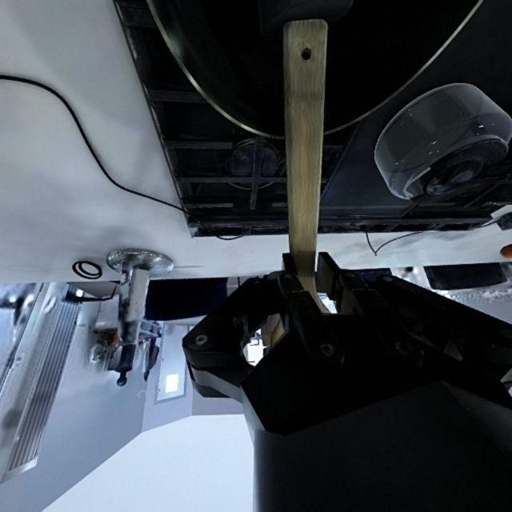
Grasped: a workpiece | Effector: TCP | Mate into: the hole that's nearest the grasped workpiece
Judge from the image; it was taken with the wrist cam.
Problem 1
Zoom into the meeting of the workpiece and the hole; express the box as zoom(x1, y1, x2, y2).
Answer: zoom(170, 0, 430, 260)
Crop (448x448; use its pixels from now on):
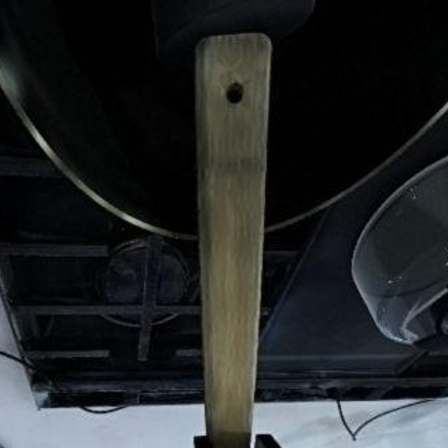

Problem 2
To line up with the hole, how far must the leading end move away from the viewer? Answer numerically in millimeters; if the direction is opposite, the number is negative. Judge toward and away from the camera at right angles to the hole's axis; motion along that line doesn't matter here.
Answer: +12.1

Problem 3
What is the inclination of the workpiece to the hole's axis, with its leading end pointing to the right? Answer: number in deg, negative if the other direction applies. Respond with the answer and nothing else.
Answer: +2

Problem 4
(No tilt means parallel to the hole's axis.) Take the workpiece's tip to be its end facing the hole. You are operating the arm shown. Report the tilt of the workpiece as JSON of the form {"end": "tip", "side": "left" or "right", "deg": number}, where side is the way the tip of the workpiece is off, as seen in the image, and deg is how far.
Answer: {"end": "tip", "side": "right", "deg": 2}

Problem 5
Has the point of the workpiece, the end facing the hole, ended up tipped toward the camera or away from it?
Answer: Away from it

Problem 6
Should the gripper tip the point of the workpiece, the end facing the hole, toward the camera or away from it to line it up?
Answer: Toward the camera

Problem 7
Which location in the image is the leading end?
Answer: (232, 39)

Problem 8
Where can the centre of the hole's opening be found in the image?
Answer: (231, 38)

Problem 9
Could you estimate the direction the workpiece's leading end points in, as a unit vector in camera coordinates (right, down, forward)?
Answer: [-0.06, -0.98, -0.21]

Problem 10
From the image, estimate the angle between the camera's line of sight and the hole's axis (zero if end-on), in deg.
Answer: 76°

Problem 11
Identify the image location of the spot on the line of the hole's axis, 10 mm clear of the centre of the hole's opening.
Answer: (232, 73)

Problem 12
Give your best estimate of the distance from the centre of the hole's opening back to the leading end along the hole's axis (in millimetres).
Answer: 3.4 mm

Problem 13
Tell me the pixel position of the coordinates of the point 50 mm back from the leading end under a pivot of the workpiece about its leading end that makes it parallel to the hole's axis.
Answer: (236, 200)

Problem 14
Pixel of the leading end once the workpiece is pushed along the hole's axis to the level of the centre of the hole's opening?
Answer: (231, 26)

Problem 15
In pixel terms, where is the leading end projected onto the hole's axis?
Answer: (231, 50)
